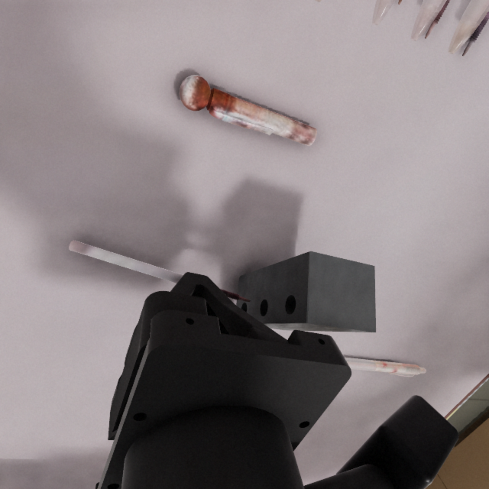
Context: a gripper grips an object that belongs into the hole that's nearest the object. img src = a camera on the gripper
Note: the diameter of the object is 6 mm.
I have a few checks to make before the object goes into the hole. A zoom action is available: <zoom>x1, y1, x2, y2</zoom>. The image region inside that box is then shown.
<zoom>210, 270, 310, 370</zoom>
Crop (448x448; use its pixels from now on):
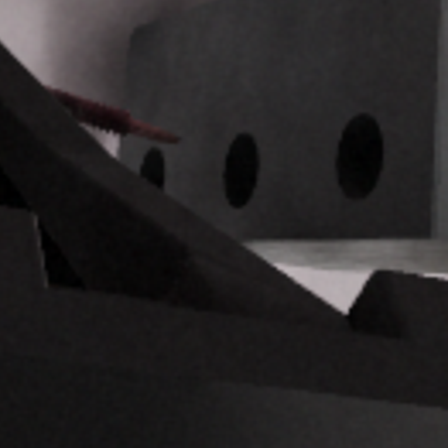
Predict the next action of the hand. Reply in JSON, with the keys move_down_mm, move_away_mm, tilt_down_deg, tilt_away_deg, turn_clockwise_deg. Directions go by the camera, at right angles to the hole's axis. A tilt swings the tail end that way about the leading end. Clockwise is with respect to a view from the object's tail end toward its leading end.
{"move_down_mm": 2.7, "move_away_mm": -5.7, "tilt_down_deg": 9, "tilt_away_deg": -9, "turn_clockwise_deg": 0}
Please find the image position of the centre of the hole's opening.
[240, 170]
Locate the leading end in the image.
[180, 141]
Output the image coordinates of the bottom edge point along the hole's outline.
[235, 209]
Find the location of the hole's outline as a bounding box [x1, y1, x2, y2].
[223, 131, 258, 209]
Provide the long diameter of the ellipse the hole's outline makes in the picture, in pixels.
79 px
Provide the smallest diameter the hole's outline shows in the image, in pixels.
34 px
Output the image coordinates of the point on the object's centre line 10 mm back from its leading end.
[113, 120]
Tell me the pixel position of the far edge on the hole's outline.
[224, 167]
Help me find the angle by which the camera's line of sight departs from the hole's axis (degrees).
63°
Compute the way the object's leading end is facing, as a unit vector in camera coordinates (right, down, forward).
[0.93, 0.32, 0.18]
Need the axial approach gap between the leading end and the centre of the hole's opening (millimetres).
7.1 mm
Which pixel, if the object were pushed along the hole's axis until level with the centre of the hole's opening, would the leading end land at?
[225, 148]
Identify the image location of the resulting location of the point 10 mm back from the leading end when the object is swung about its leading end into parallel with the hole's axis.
[114, 131]
